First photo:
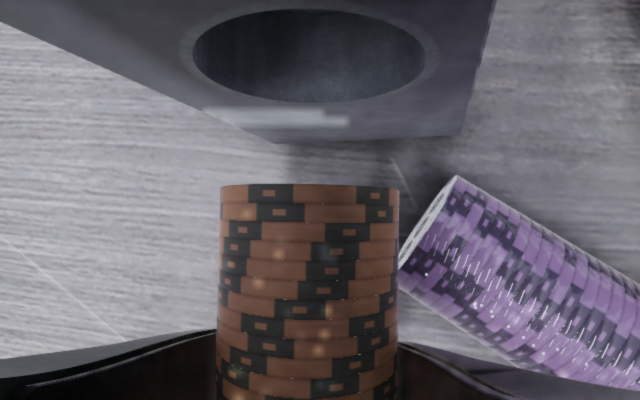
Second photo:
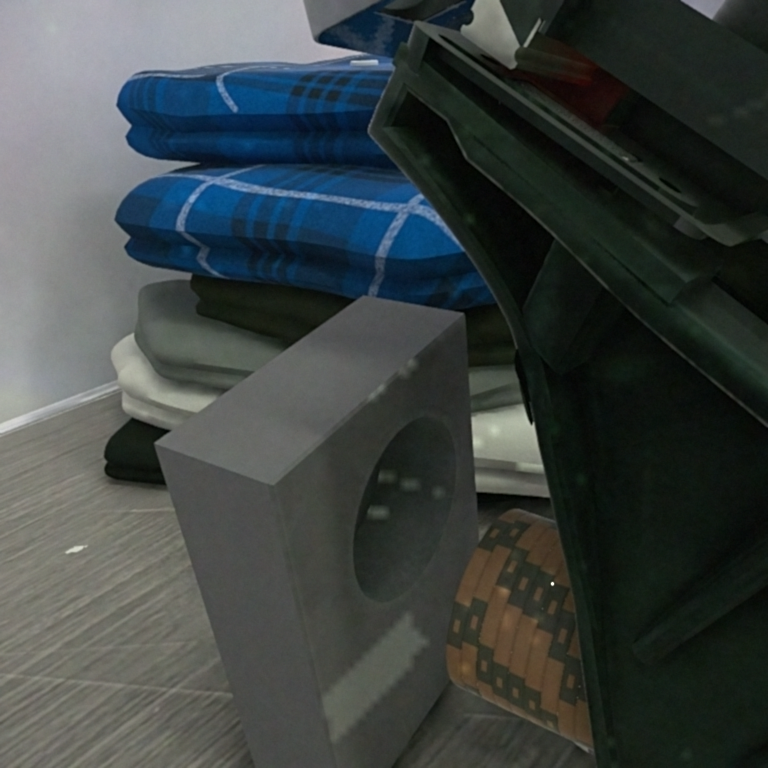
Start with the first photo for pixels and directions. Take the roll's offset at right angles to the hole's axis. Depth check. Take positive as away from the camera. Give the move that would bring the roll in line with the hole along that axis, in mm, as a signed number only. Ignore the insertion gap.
-14
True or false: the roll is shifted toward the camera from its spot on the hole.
False
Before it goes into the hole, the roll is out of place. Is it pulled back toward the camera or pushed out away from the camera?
Pushed out
